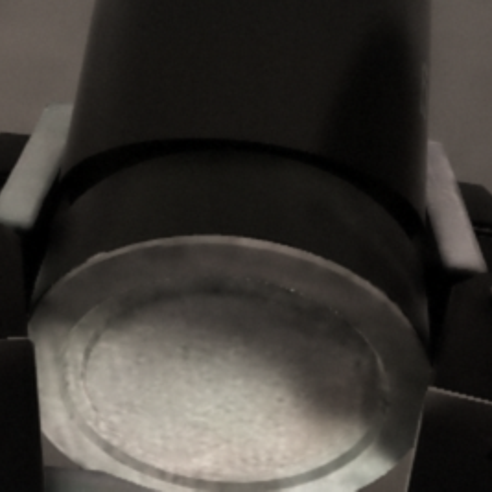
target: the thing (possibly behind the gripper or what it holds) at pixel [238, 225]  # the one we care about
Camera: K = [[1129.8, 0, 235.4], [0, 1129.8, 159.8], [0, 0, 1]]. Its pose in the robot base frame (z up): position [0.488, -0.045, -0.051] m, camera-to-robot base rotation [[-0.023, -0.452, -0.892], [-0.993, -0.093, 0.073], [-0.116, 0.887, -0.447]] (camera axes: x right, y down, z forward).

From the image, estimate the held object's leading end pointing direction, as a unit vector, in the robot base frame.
[-0.41, 0.03, -0.91]

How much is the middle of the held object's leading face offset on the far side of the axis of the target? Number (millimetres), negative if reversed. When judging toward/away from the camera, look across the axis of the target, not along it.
-1

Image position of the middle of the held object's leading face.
(232, 299)

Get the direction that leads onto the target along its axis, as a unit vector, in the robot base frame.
[0.00, 0.00, -1.00]

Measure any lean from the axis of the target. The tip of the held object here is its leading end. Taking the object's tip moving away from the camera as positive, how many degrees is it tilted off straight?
24°

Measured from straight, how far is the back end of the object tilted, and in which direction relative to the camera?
24°, toward the camera

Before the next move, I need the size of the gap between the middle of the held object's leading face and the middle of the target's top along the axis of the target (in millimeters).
9 mm

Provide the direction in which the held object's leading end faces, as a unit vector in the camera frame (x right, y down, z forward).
[0.08, -0.63, 0.78]

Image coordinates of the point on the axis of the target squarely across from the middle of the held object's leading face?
(228, 300)

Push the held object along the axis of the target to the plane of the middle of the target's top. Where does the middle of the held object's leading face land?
(241, 224)

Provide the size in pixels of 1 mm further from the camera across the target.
3.6

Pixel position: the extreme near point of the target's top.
(248, 140)

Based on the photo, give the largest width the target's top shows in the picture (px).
366 px

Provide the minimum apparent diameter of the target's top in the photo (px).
146 px

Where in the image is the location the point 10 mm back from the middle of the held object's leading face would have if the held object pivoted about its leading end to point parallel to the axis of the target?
(220, 390)

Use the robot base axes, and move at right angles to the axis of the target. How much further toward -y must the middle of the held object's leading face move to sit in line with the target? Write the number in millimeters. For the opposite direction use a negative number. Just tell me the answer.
0
